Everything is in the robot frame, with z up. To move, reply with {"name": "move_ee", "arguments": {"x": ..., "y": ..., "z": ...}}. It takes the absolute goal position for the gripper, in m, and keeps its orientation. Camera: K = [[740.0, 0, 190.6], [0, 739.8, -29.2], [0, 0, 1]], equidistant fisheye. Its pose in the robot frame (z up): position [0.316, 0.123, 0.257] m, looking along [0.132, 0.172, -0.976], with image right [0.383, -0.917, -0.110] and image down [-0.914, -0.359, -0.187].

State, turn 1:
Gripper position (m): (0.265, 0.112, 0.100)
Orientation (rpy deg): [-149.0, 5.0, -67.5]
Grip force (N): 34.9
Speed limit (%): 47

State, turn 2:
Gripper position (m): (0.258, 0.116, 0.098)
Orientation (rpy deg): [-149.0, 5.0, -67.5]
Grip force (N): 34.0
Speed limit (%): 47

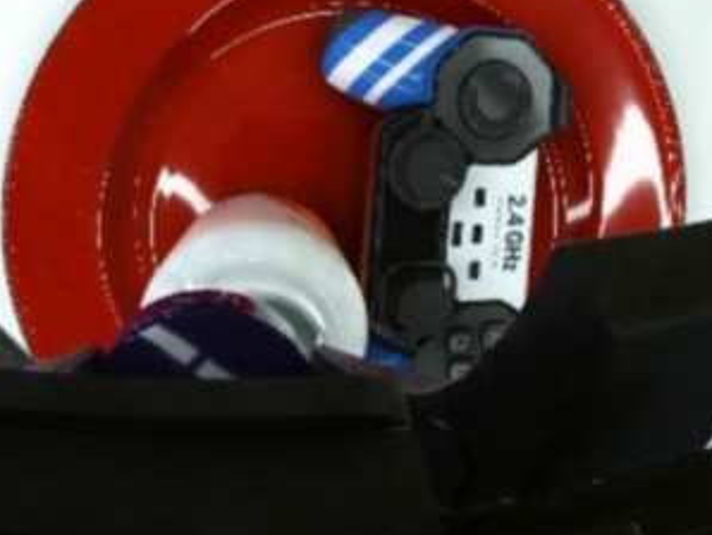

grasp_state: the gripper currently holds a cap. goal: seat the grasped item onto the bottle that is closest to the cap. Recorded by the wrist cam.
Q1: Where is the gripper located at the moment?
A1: (0.258, 0.116, 0.098)

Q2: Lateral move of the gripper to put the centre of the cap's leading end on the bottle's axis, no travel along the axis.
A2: {"name": "move_ee", "arguments": {"x": 0.262, "y": 0.108, "z": 0.098}}
